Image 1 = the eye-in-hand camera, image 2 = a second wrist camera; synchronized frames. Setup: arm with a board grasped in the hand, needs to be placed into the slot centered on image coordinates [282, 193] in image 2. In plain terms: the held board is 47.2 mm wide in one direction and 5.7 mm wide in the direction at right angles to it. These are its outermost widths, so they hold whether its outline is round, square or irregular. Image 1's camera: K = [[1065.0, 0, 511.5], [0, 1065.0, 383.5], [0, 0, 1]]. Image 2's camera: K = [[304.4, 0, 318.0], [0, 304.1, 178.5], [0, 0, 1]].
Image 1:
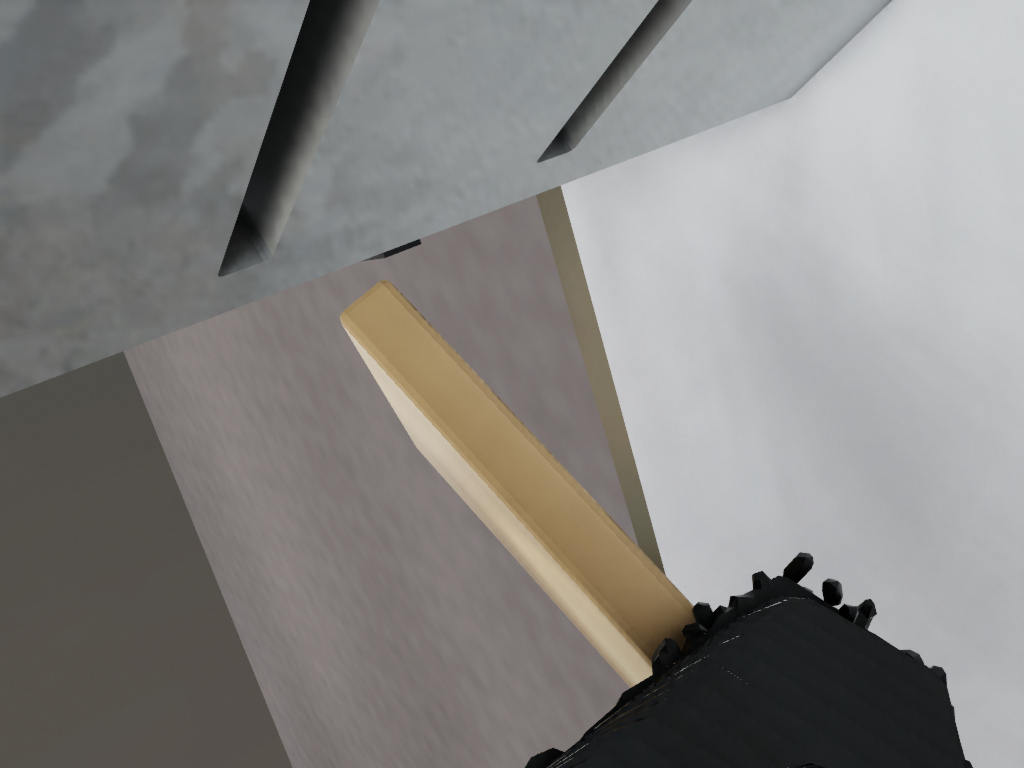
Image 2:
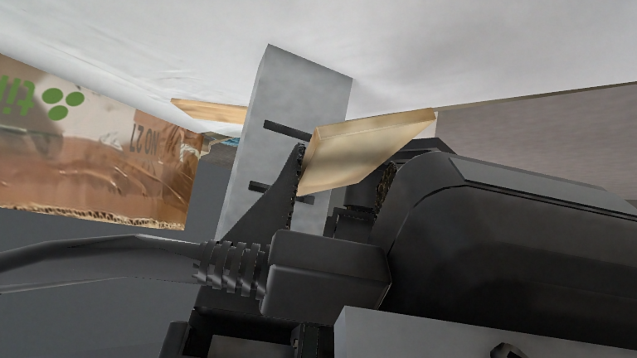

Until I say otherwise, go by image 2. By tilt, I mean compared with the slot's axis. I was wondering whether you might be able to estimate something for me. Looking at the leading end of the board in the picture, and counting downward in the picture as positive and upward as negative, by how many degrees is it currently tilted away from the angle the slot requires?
+11.2°
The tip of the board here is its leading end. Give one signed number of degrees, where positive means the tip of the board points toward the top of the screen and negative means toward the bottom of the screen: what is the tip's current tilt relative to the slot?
-11.2
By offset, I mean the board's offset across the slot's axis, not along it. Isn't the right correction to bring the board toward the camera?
Yes
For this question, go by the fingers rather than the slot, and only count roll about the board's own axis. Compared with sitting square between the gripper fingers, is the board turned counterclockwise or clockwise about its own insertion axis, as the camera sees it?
Counterclockwise
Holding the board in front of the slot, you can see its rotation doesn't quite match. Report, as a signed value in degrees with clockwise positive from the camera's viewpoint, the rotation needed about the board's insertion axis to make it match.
+24.2 degrees
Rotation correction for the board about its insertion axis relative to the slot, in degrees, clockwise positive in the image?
+24.2
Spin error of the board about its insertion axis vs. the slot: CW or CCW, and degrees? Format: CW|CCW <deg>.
CCW 24.2
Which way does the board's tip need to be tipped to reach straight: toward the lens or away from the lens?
Toward the lens, by 9.3°.
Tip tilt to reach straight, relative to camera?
9.3° toward the camera.
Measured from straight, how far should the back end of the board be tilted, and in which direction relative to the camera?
9.3°, away from the camera
